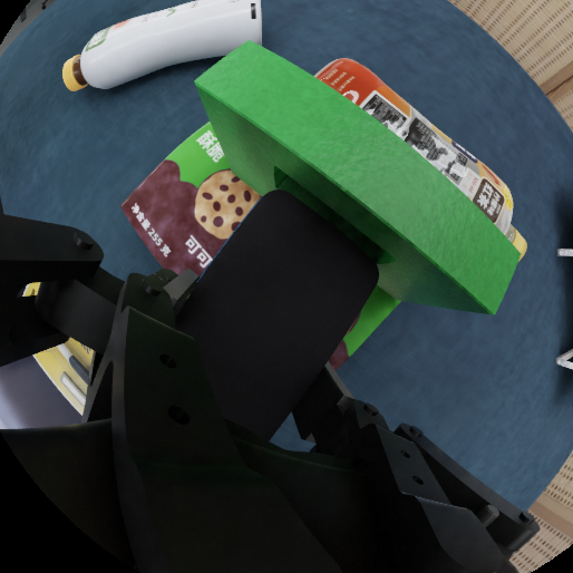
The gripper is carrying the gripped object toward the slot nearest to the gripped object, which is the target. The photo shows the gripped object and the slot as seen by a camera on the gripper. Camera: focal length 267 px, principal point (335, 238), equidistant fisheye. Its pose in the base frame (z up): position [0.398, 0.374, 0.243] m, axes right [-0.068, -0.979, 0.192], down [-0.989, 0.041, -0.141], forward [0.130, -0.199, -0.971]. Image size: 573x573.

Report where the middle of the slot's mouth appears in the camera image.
(330, 220)

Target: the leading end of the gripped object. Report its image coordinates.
(326, 227)

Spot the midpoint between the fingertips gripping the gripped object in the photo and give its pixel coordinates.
(244, 338)

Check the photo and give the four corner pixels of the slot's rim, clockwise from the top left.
(273, 164), (398, 261), (375, 265), (274, 187)

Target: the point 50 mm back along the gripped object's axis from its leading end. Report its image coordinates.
(251, 335)

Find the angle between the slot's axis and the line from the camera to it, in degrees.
74 degrees

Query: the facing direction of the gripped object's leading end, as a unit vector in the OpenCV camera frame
[0.55, -0.80, 0.24]

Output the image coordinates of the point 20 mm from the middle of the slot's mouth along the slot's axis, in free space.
(297, 262)

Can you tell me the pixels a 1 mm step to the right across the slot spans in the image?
2.6

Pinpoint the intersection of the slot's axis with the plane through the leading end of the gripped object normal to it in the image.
(326, 225)

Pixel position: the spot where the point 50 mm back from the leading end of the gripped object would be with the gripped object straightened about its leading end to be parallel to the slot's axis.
(247, 331)

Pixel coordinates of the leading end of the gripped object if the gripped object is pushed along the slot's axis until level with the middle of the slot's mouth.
(329, 222)

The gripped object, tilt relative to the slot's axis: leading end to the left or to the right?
left

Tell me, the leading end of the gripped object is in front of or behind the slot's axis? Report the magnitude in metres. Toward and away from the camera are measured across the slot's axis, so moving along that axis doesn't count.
behind, 0.003 m

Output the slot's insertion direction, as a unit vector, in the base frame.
[0.76, -0.65, 0.00]

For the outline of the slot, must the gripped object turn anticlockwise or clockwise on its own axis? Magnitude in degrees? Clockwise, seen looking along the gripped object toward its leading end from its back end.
anticlockwise, 13 degrees

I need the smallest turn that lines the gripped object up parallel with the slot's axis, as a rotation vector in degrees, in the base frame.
[-1, -1, -2]

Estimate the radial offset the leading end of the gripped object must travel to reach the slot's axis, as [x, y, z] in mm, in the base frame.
[0.3, 0.4, 3.4]

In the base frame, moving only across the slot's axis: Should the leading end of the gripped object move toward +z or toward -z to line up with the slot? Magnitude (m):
+z, 0.003 m
